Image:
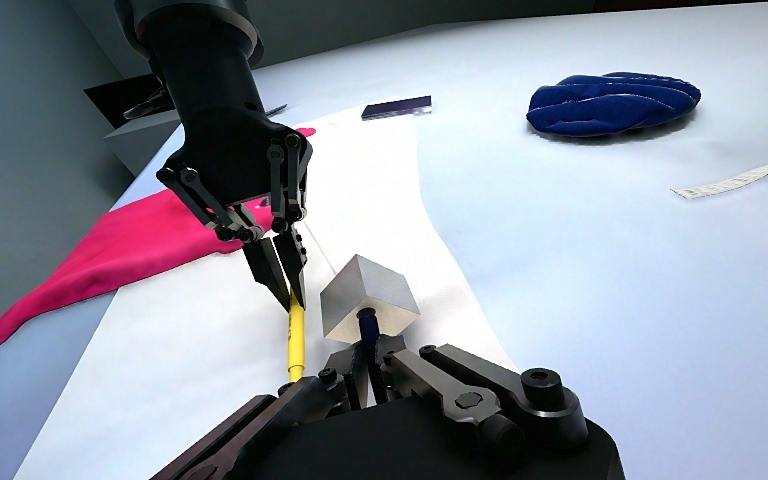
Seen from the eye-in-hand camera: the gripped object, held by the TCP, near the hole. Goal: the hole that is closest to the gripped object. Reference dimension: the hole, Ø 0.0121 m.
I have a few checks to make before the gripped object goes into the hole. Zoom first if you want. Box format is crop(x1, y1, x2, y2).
crop(320, 300, 420, 400)
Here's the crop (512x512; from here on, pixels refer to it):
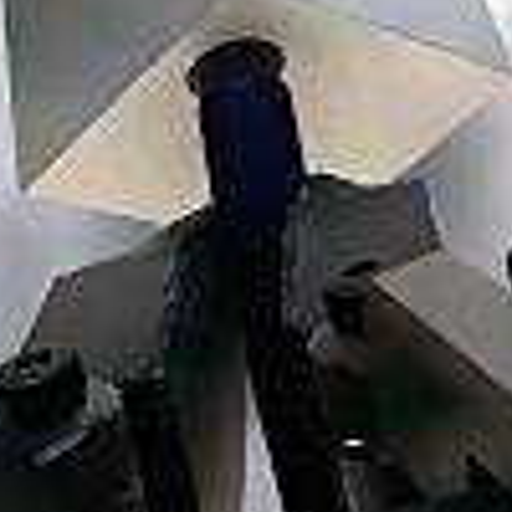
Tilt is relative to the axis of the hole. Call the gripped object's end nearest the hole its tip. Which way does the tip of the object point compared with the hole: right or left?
Right
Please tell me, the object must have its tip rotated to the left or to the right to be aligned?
To the left.
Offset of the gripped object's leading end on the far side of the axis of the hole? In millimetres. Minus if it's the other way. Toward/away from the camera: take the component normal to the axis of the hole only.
-2
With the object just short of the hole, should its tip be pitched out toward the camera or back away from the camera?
Back away from the camera
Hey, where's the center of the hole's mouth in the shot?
x=236, y=70
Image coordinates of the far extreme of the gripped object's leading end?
x=245, y=102
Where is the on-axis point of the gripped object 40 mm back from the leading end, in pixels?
x=313, y=479
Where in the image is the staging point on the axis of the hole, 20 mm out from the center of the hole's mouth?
x=272, y=222
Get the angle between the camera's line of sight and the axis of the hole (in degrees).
55°
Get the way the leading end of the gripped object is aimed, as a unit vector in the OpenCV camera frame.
[-0.21, -0.85, 0.49]
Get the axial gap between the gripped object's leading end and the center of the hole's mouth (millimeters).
4 mm
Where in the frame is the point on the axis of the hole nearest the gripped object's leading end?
x=242, y=98
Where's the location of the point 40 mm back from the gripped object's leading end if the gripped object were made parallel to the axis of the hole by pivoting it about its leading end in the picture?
x=326, y=445
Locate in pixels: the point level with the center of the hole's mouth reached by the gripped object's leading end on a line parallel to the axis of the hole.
x=235, y=63
